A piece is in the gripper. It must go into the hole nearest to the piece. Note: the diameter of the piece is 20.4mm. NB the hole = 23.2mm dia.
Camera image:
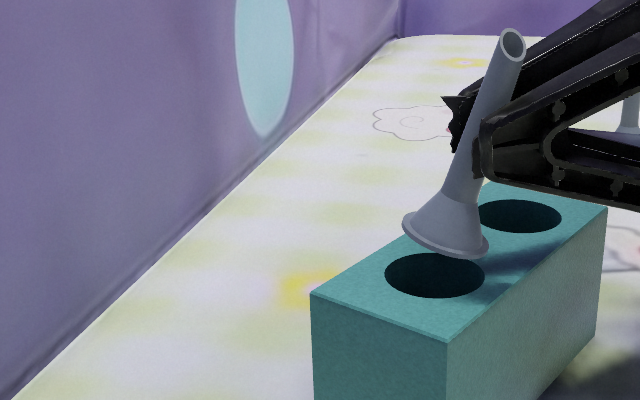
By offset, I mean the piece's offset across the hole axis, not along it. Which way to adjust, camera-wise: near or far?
Far.
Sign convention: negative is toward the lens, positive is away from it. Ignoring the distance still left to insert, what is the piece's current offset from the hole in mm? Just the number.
-0.8
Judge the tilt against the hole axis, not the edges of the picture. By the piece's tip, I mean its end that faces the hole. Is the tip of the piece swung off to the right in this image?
No.
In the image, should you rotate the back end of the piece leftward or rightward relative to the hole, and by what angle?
Leftward, 17°
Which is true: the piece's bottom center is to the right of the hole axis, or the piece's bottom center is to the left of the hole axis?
Right
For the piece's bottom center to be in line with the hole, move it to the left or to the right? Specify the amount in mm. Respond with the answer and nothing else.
2.1 mm left
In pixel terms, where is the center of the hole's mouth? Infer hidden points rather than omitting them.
(434, 274)
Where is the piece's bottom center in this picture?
(444, 236)
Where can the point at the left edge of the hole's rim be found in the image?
(384, 272)
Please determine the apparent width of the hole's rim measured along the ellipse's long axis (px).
100
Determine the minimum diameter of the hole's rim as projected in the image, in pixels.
46
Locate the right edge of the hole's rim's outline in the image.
(484, 276)
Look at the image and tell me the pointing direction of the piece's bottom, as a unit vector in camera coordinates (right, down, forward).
[-0.25, 0.89, 0.39]
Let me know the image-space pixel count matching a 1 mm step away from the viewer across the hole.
2.0
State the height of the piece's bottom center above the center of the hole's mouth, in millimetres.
10.2
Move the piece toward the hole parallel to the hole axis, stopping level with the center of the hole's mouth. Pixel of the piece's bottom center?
(443, 276)
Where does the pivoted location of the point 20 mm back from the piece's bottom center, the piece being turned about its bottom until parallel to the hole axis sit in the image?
(446, 153)
